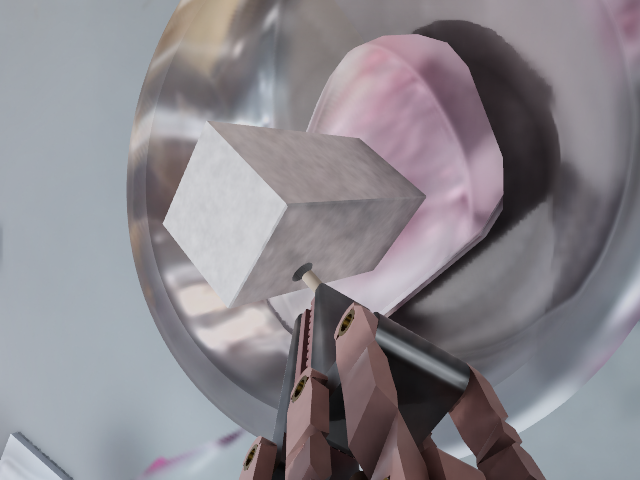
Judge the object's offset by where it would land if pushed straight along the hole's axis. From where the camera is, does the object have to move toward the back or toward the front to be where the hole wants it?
back
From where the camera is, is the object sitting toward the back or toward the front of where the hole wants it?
front
